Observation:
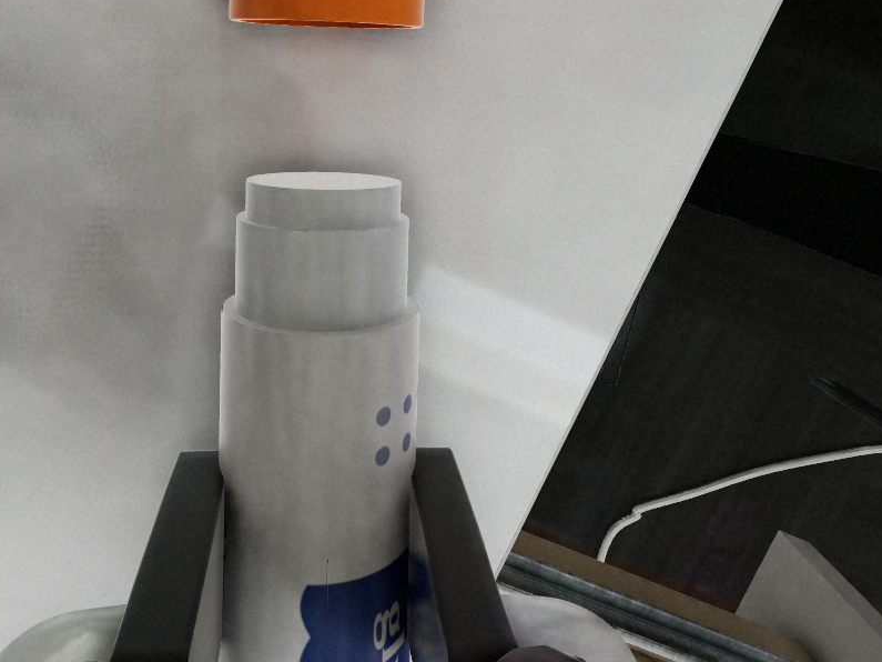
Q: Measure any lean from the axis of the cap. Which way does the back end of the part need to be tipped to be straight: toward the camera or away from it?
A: The back end needs to be tipped away from the camera.
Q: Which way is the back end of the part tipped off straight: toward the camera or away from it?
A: The back end is tipped toward the camera.
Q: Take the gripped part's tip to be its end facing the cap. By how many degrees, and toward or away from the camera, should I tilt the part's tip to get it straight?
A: 4 degrees, toward the camera.
